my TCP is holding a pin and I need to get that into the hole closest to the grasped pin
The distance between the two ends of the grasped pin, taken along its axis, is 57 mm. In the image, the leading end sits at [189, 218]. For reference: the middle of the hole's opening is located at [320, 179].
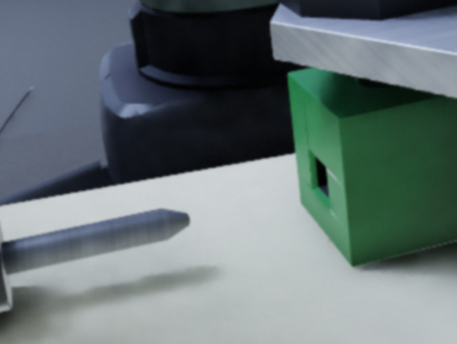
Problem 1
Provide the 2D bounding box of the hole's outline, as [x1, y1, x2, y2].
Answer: [311, 154, 329, 205]
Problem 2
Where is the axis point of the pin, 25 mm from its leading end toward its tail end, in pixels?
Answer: [31, 252]
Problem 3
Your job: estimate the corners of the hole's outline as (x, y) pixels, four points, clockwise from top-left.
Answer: [311, 154], [325, 168], [329, 205], [315, 189]
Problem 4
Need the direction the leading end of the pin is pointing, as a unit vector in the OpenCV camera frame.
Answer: [0.97, -0.17, 0.14]
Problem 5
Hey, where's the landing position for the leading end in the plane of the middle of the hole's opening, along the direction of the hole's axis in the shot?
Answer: [323, 188]
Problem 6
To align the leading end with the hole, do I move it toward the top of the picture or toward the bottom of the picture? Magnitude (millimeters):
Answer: Up, 1.5 mm
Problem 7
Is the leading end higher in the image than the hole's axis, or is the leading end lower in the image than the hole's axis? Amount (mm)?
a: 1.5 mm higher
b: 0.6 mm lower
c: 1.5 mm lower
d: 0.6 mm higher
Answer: c
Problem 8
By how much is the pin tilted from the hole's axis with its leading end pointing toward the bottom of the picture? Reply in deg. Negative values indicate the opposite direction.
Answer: +1
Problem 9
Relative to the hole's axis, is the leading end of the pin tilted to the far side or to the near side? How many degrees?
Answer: 0°
